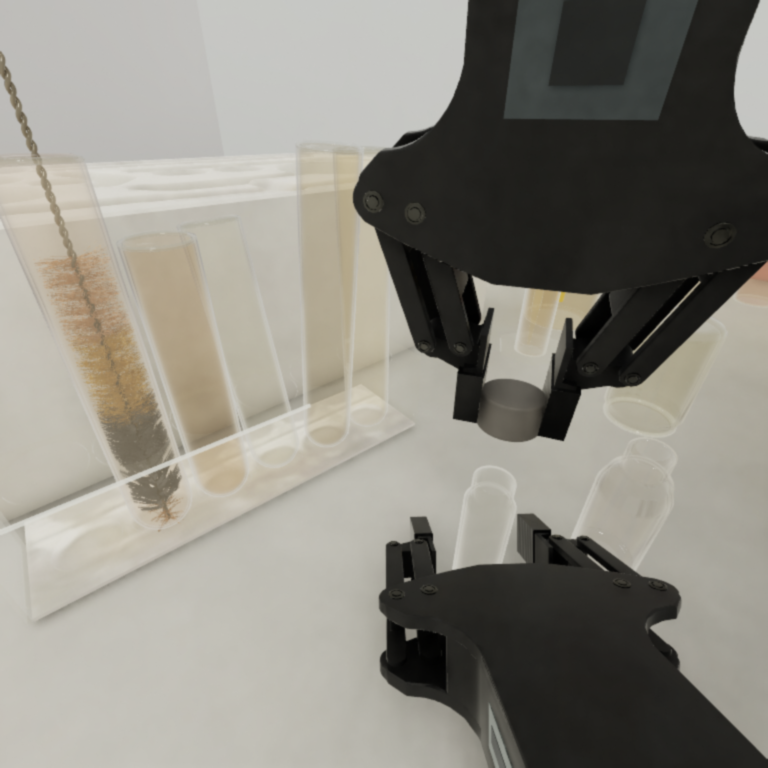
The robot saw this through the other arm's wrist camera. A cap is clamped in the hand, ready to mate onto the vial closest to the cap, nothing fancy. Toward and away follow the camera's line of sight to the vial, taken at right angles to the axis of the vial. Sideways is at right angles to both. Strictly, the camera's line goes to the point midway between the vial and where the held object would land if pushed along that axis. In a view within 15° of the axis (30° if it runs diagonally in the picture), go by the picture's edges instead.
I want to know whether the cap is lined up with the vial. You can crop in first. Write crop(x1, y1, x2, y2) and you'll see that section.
crop(400, 370, 580, 550)
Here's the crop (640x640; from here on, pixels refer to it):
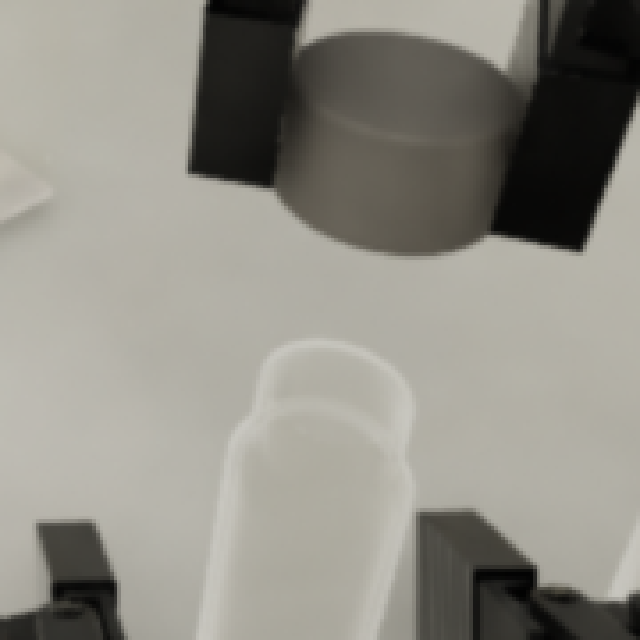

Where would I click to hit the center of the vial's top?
[337, 383]

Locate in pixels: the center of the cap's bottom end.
[381, 195]

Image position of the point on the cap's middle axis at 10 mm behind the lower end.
[402, 101]

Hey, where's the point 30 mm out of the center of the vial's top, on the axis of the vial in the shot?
[384, 155]

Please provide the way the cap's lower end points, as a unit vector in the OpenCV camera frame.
[-0.04, 0.88, 0.47]

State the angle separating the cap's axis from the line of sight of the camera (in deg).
59

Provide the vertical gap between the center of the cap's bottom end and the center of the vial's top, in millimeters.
29.6

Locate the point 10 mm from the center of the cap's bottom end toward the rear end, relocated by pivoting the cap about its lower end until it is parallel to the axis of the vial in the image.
[400, 105]

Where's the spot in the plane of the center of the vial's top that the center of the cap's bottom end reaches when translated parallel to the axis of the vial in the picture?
[334, 422]

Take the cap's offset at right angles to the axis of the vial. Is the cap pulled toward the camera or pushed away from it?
pulled

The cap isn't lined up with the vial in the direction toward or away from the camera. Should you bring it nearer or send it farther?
Farther

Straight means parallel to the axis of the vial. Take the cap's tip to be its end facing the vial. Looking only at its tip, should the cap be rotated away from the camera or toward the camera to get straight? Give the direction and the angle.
Away from the camera, 5°
